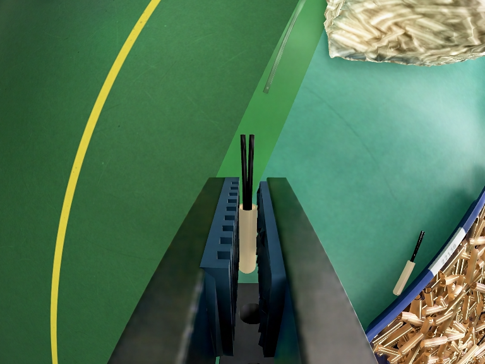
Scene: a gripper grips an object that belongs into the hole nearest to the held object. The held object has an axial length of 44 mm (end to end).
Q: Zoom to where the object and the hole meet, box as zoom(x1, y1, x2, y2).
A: zoom(140, 160, 330, 350)
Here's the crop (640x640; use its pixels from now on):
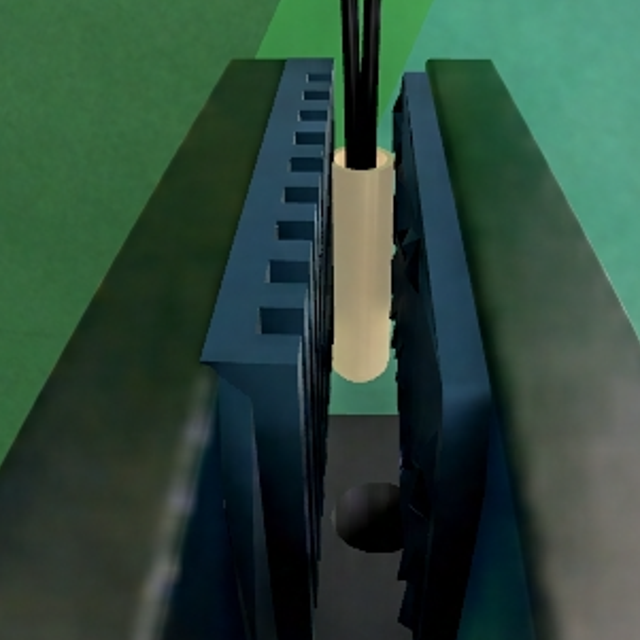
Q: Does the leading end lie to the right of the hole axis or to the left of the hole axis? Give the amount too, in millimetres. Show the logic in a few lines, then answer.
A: Leading end at [359, 370], hole at [379, 516]
Gap along the axis ≈ 25.8 mm
Pushed straight in, it lands at [356, 536]
Its miss has a component of 22.3 px to the left
Scale that way ≈ 8.51 px/mm
Offset = 22.3 / 8.51 = 2.6 mm
Answer: left, 2.6 mm
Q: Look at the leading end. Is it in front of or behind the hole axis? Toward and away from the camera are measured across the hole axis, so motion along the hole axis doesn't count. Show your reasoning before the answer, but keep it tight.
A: Leading end at [359, 370], hole at [379, 516]
Gap along the axis ≈ 25.8 mm
Pushed straight in, it lands at [356, 536]
Its miss has a component of 19.9 px toward the viewer
Scale that way ≈ 6.16 px/mm
Offset = 19.9 / 6.16 = 3.2 mm
Answer: in front
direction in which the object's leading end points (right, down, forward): [0.00, 0.95, 0.31]
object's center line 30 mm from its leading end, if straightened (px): [363, 79]
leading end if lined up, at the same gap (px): [386, 351]
